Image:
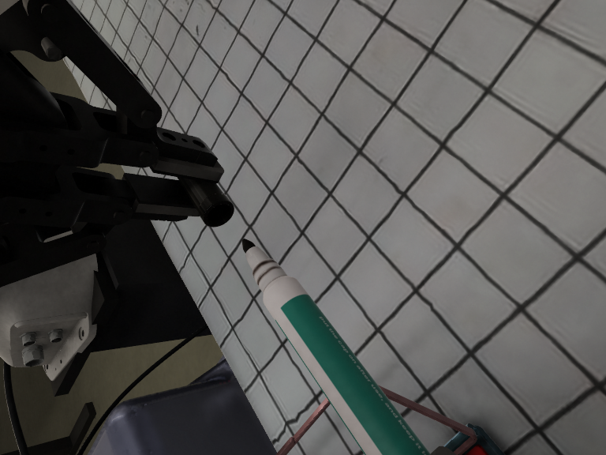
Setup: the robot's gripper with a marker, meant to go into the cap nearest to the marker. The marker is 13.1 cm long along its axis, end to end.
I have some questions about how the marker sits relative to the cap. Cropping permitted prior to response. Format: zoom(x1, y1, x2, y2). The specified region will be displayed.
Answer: zoom(140, 140, 310, 310)
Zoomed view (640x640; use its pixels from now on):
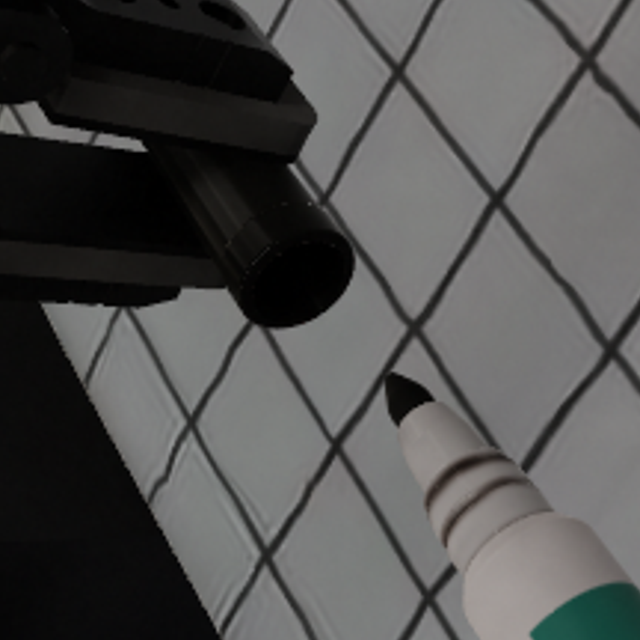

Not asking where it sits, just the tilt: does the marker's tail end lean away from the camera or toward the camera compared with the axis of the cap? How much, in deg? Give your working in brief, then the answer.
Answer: Leading end at (390, 376)
30 mm back along its center line: (522, 562)
If it were straight, that would be at (521, 563)
The difference has a component of 0.0 px toward the camera
At about 4.67 px/mm, that's 0.0 / 4.67 = 0.0 mm
Its tail end leans asin(0.0 / 30) = 0° that way
Final answer: 0°

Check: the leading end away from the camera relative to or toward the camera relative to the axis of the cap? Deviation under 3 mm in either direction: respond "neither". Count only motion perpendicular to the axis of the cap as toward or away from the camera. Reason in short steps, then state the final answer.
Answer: Leading end at (390, 376), cap at (299, 282)
Gap along the axis ≈ 25.5 mm
Pushed straight in, it lands at (294, 241)
Its miss has a component of 37.0 px toward the camera
Scale that way ≈ 5.4 px/mm
Offset = 37.0 / 5.4 = 6.9 mm
Final answer: toward

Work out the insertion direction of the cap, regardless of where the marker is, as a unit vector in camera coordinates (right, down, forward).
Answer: [-0.54, -0.64, 0.55]

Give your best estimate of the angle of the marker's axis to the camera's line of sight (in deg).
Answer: 53°

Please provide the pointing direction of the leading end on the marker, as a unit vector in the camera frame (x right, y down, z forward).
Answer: [-0.54, -0.64, 0.55]

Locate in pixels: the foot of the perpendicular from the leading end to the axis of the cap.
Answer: (393, 417)
